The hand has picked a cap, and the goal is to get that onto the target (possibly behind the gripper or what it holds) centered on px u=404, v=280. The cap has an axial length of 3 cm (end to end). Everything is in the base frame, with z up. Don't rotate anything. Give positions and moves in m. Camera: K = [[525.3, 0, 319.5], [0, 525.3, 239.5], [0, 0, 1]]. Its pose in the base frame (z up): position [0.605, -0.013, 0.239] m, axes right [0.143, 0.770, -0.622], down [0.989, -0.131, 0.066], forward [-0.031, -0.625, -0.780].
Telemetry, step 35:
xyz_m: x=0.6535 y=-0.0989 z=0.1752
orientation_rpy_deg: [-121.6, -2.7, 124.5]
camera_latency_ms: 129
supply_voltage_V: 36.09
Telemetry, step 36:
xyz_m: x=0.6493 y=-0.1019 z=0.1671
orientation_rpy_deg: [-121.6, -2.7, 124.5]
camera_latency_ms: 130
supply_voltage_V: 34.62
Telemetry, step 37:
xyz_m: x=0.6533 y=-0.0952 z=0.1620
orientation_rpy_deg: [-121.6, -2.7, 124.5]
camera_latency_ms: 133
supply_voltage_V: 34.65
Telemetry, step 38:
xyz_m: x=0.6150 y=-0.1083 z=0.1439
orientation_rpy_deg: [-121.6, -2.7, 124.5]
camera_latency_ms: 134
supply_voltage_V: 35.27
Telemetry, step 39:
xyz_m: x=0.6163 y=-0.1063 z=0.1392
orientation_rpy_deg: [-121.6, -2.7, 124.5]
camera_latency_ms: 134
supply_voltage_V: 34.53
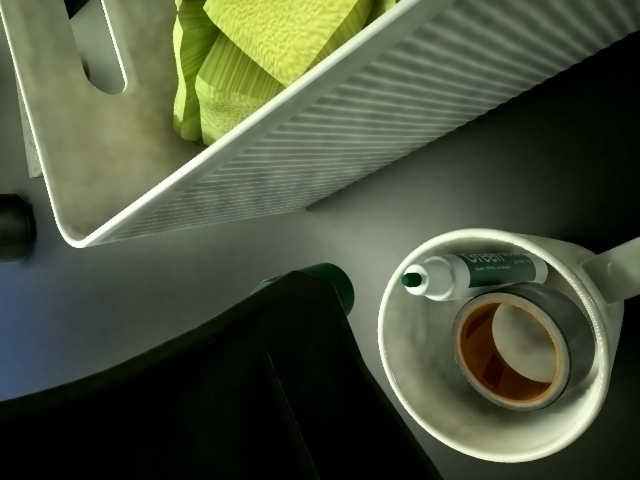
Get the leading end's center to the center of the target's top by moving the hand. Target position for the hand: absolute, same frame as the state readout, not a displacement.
x=0.6187 y=-0.1067 z=0.0965
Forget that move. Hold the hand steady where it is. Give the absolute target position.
x=0.6163 y=-0.1063 z=0.1392
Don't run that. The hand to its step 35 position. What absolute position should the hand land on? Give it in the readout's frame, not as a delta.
x=0.6535 y=-0.0989 z=0.1752
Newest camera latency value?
134 ms
